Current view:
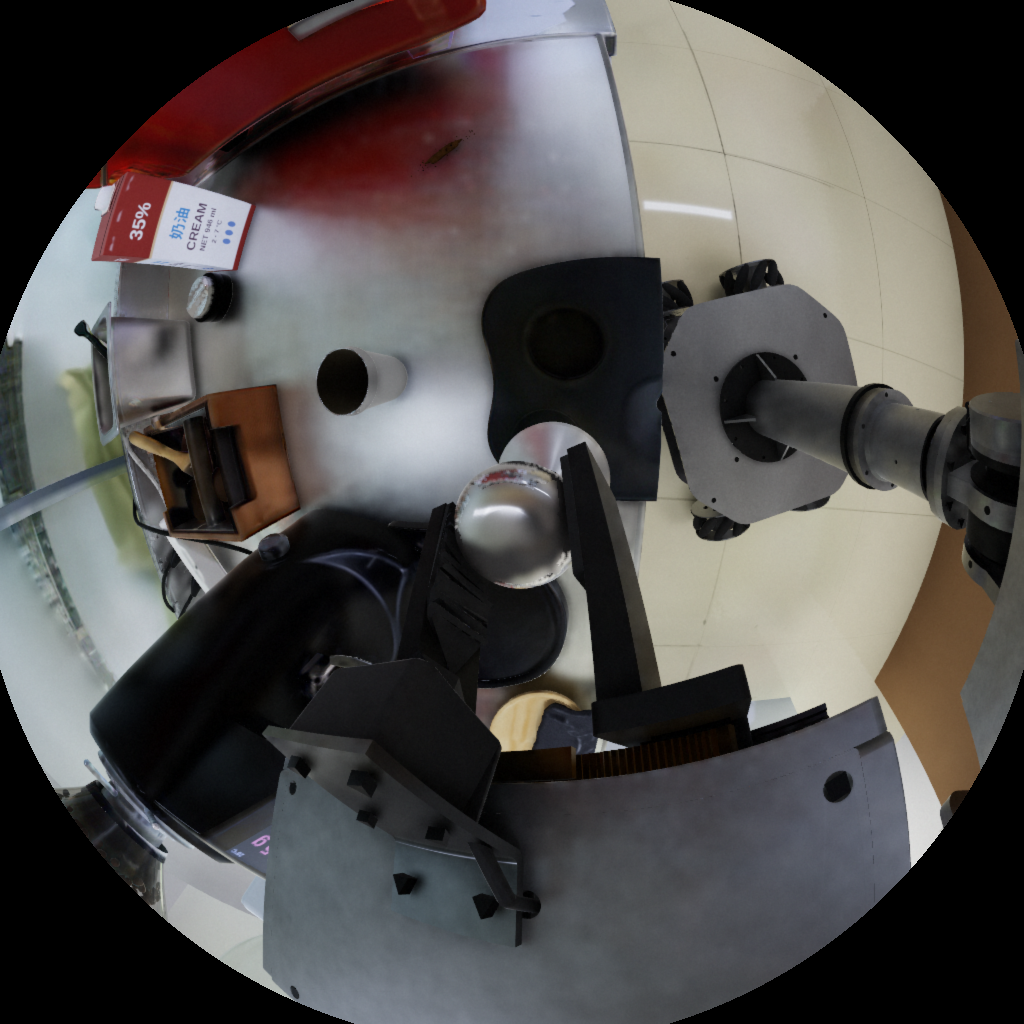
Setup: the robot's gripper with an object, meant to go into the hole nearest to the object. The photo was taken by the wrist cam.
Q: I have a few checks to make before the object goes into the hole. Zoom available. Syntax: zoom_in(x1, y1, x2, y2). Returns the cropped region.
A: zoom_in(430, 320, 700, 590)
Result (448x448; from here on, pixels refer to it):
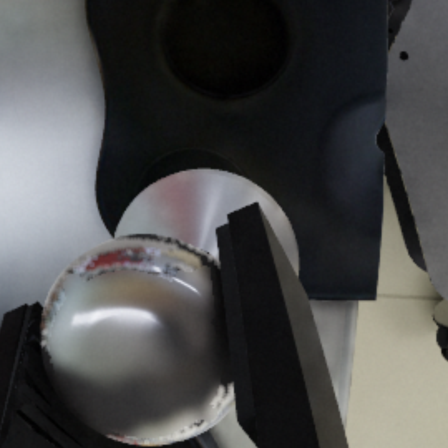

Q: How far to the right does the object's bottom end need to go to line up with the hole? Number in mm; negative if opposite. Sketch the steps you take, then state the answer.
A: Leading end at (205, 262), hole at (194, 211)
Gap along the axis ≈ 125.0 mm
Pushed straight in, it lands at (230, 198)
Its miss has a component of 35.7 px to the right
Scale that way ≈ 1.96 px/mm
Offset = 35.7 / 1.96 = 18.2 mm
Final answer: -18.2

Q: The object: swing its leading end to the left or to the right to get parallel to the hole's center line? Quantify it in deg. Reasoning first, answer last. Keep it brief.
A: Leading end at (205, 262)
50 mm back along its center line: (170, 308)
If it were straight, that would be at (183, 317)
The difference has a component of 13.1 px to the left
At about 4.24 px/mm, that's 13.1 / 4.24 = 3.1 mm
Its back end leans asin(3.1 / 50) = 4° that way, so its leading end points to the right
Final answer: 4° left

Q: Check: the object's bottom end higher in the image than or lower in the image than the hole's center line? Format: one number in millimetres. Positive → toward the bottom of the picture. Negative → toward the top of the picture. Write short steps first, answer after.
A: Leading end at (205, 262), hole at (194, 211)
Gap along the axis ≈ 125.0 mm
Pushed straight in, it lands at (230, 198)
Its miss has a component of 14.5 px toward the top of the picture
Scale that way ≈ 1.93 px/mm
Offset = 14.5 / 1.93 = 7.5 mm
Final answer: -7.5

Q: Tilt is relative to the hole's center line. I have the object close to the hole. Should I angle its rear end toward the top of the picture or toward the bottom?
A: Bottom

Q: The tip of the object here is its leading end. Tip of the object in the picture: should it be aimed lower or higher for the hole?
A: higher
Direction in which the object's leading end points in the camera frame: [0.27, -0.30, 0.91]
